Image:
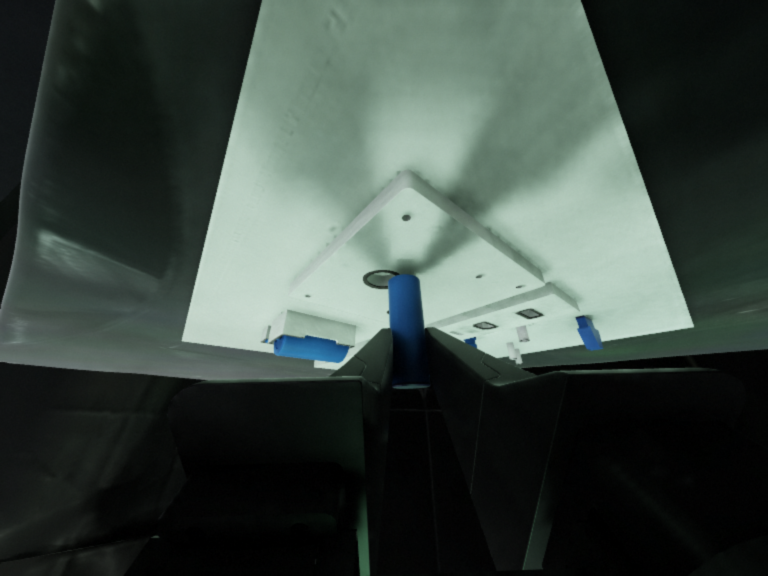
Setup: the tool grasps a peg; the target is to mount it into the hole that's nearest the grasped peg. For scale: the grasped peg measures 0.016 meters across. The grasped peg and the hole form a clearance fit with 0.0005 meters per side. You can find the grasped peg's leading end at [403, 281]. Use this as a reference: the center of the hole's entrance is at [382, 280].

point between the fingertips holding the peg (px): [404, 339]
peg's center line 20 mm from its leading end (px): [406, 319]
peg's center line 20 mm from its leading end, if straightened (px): [405, 319]
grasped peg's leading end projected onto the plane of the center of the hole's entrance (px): [403, 271]
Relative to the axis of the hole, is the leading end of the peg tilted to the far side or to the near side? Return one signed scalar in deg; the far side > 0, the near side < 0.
0
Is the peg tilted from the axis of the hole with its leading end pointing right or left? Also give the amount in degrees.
left, 2°
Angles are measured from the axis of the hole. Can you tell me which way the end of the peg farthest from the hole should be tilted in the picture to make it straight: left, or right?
Left
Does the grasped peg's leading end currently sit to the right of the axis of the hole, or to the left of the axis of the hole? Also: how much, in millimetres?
right, 11 mm
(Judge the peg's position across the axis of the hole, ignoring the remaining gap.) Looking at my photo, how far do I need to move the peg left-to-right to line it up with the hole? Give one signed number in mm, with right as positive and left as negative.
-11 mm
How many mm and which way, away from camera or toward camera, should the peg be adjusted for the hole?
10 mm away from the camera.
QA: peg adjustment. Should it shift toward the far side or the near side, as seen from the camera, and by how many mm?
Far side, 10 mm
